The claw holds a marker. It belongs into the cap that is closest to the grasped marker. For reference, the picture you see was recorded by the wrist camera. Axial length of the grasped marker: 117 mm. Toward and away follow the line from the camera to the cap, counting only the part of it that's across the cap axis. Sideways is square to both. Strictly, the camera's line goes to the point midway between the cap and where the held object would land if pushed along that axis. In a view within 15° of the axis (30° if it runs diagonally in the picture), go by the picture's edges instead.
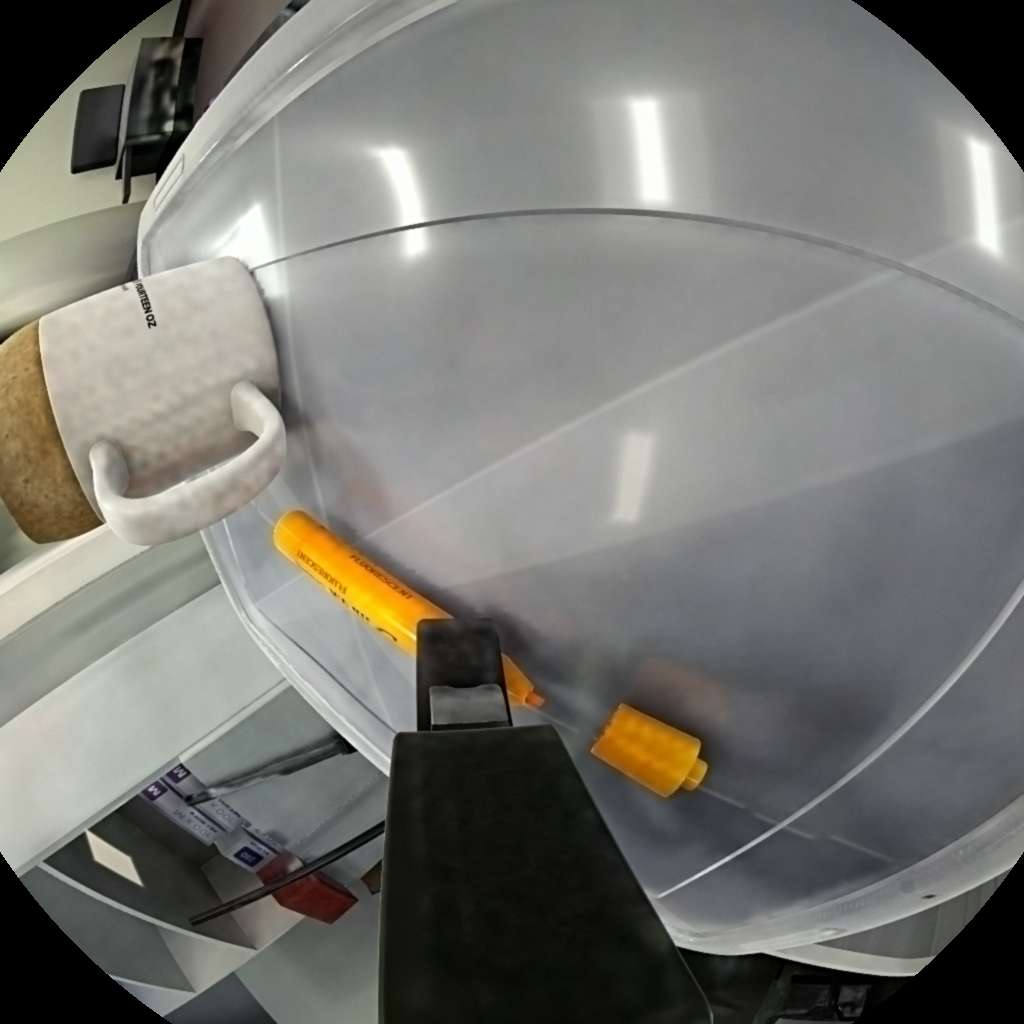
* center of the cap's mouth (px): (606, 727)
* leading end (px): (542, 704)
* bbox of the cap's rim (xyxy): [592, 706, 619, 748]
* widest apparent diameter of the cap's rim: 49 px
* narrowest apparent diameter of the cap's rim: 2 px
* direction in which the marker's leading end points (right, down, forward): [0.83, 0.40, -0.39]
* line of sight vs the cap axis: 87.3°
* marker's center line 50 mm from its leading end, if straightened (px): (409, 613)
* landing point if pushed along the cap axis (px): (599, 738)
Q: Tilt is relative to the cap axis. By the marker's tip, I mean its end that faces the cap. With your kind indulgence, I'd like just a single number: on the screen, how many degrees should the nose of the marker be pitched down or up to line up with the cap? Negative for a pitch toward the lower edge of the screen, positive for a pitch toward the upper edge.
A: -1.8°
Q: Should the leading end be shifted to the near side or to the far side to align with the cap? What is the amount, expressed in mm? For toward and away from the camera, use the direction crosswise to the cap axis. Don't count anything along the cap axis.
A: Hard to tell from this view: somewhere between 16.0 mm to the near side and 7.0 mm to the far side. I'd look again from closer, or from another side.
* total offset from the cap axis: 3.7 mm
